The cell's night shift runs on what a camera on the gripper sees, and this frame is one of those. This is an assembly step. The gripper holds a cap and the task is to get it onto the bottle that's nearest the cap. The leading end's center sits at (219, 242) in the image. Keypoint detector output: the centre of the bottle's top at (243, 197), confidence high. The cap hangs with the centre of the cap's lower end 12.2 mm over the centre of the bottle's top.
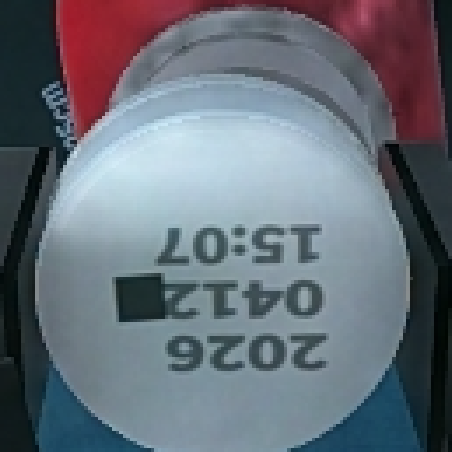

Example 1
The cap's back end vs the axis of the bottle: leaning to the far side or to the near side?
Near side

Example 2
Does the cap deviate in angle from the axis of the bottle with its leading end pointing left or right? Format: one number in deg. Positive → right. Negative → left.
-4.5

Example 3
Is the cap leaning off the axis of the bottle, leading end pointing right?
No

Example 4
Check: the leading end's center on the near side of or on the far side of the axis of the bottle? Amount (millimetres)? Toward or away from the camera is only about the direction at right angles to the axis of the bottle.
Far side, 1.1 mm

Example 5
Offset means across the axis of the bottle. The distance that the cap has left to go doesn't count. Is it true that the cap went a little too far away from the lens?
Yes

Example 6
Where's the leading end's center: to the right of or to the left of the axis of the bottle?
Left

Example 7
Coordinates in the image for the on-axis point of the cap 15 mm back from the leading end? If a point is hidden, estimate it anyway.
(222, 289)

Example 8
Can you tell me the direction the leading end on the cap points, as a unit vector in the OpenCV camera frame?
[0.00, -0.26, 0.97]
